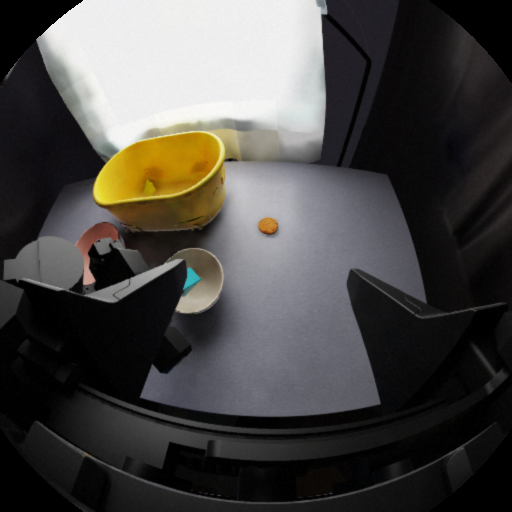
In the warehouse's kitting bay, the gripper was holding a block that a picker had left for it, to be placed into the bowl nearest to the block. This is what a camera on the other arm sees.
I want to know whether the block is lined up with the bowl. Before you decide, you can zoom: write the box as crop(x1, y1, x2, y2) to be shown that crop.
crop(140, 220, 260, 340)
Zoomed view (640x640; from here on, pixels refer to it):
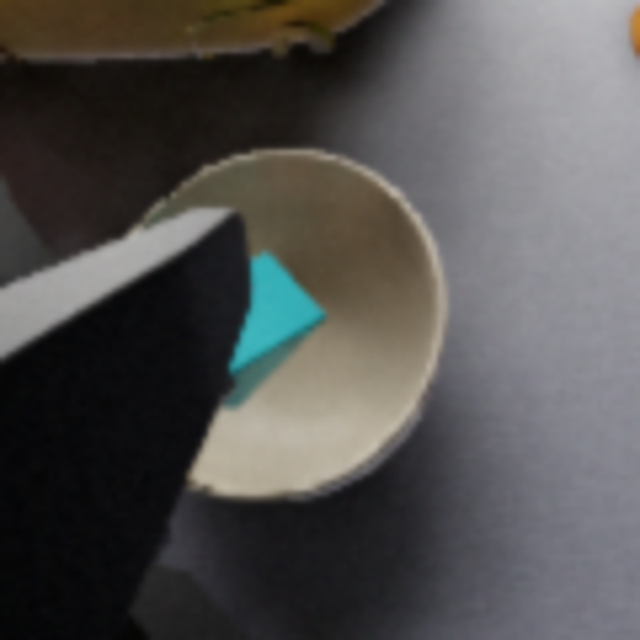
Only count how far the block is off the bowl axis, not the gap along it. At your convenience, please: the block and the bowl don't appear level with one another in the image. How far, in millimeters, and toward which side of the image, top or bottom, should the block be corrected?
Toward the top, 8.4 mm
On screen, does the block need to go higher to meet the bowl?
Yes
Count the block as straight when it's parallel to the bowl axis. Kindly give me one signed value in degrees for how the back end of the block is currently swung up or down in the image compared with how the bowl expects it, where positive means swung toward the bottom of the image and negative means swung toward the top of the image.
+11.3°
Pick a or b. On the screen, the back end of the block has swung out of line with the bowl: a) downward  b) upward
a
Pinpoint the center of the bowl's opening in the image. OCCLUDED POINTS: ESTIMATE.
(262, 315)
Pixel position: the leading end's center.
(252, 331)
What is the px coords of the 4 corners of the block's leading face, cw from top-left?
(268, 252), (329, 317), (236, 411), (178, 345)
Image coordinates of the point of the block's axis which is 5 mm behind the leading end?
(246, 329)
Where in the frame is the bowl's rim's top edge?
(283, 154)
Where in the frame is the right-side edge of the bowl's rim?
(438, 317)
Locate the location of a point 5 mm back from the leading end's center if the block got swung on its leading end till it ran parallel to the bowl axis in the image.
(246, 326)
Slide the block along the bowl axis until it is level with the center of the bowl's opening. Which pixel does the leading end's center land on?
(261, 341)
